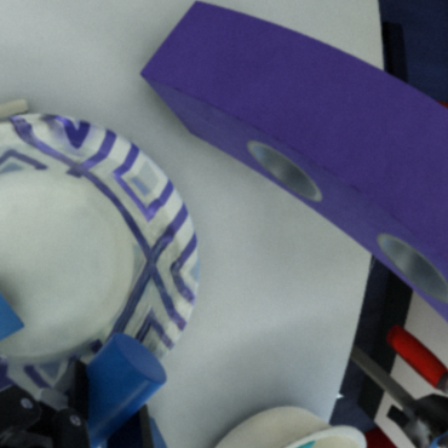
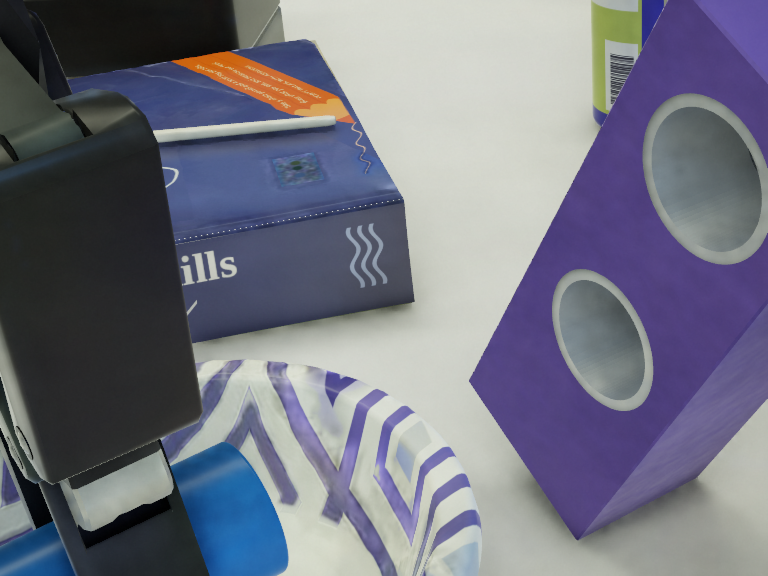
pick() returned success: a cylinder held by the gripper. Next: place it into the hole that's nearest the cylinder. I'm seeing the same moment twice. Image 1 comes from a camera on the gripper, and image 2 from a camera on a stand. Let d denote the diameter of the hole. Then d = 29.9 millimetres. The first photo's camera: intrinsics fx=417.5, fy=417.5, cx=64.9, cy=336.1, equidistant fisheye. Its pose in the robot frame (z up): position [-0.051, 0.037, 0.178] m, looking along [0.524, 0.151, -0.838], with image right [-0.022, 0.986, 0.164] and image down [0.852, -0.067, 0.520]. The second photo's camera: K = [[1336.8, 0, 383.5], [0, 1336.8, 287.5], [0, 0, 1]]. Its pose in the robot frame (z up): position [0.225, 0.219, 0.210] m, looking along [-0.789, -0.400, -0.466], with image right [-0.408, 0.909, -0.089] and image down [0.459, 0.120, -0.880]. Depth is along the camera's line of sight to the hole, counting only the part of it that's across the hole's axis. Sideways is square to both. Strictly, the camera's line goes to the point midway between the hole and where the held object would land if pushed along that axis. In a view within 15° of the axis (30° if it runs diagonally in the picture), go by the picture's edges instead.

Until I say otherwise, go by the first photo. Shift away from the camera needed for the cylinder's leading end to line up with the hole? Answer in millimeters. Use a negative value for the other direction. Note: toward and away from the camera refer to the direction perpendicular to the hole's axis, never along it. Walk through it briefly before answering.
The first photo: leading end at (141, 356), hole at (284, 171)
The second photo: leading end at (254, 505), hole at (600, 340)
Let g be the gap along the axis, d the offset away from the first photo's camera, and s the offset to the right in the first photo
s ≈ -0.1 mm
In the first photo it looks 90.3 mm out along the axis: 0.97 g + 0.26 d = 90.3
In the second photo it looks 2.0 mm across the axis (down is positive): 1.0 d + 0.02 s = 2.0
Solving: g = 92.6 mm, d = 2.0 mm
Answer: -2.0
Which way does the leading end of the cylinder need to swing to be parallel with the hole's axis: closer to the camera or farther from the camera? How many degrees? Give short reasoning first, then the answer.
If it were straight, the cylinder would be seen about 107° from end-on
It's seen about 110° from end-on
Its back end leans 110 - 107 = 3° farther from the camera, so its leading end points closer to the camera
Answer: 3° farther
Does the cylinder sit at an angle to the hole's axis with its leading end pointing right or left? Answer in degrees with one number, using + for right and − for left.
4
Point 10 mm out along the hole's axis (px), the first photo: (269, 191)
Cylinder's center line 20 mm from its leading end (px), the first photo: (110, 389)
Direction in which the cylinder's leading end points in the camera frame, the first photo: [0.58, -0.70, -0.41]
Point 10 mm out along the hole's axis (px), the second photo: (567, 355)
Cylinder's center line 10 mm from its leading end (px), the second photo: (210, 528)
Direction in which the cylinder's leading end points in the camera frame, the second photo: [0.84, -0.38, 0.40]
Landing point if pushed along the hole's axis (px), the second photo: (603, 348)
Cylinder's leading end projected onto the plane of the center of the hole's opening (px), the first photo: (283, 172)
